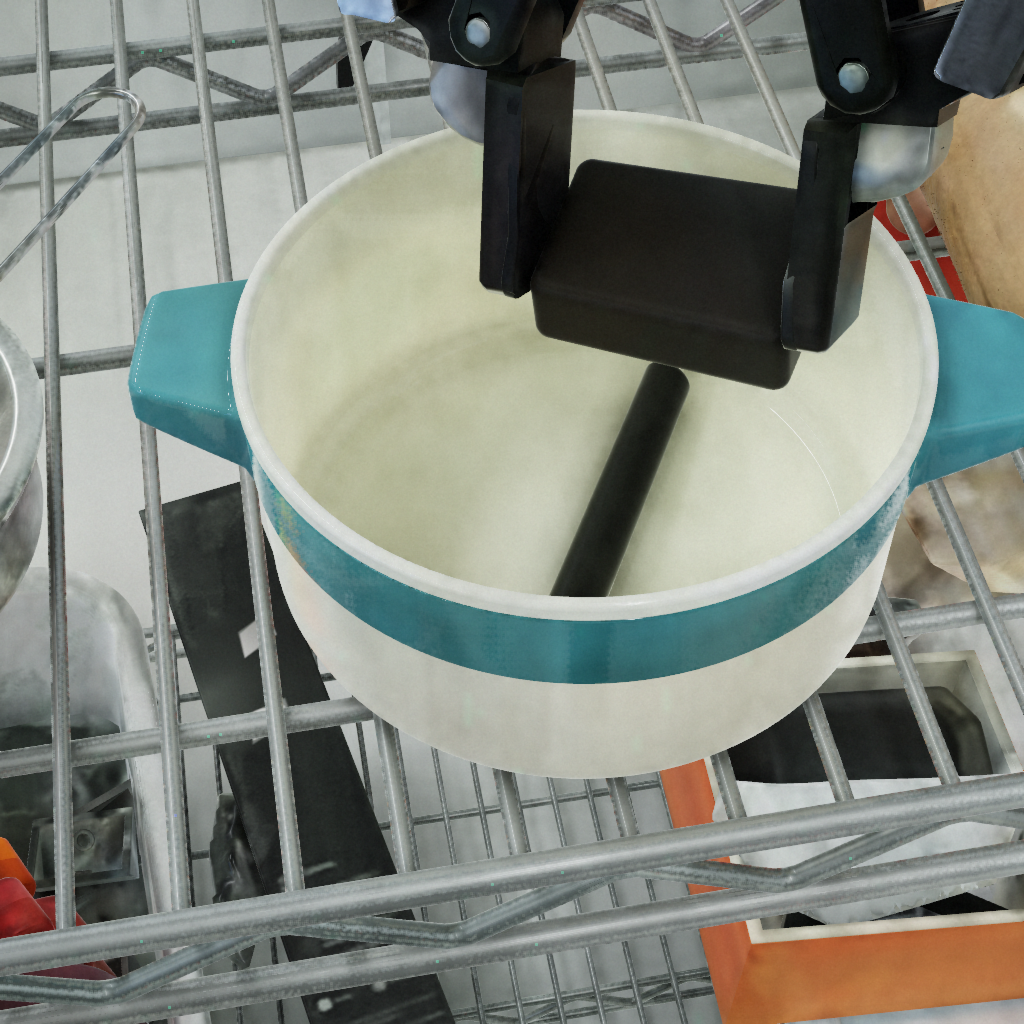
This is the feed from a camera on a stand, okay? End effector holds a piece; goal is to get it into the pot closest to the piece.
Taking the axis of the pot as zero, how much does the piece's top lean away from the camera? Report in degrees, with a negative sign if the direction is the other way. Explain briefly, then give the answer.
Lower end at (683, 298)
10 mm back along its center line: (681, 256)
If it were straight, that would be at (687, 255)
The difference has a component of 1.0 px closer to the camera
At about 3.92 px/mm, that's 1.0 / 3.92 = 0.3 mm
Its top leans asin(0.3 / 10) = 2° that way, so its lower end points farther from the camera
Answer: -2
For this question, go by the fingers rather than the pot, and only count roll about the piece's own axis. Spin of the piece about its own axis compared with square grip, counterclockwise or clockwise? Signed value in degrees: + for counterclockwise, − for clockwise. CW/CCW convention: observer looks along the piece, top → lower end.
1
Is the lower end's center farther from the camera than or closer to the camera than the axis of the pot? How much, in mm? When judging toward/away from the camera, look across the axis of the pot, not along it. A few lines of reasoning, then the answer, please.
Lower end at (683, 298), pot at (585, 328)
Gap along the axis ≈ 4.5 mm
Pushed straight in, it lands at (682, 316)
Its miss has a component of 15.9 px farther from the camera
Scale that way ≈ 3.93 px/mm
Offset = 15.9 / 3.93 = 4.0 mm
Answer: farther, 4.0 mm
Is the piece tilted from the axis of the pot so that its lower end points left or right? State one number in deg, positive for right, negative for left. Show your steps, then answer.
Lower end at (683, 298)
10 mm back along its center line: (681, 256)
If it were straight, that would be at (687, 255)
The difference has a component of 5.2 px left
At about 5.85 px/mm, that's 5.2 / 5.85 = 0.9 mm
Its top leans asin(0.9 / 10) = 5° that way, so its lower end points right
Answer: 5
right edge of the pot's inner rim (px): (928, 343)
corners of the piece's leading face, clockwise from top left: (593, 209), (842, 256), (785, 397), (523, 340)
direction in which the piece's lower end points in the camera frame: [0.10, 0.63, 0.77]
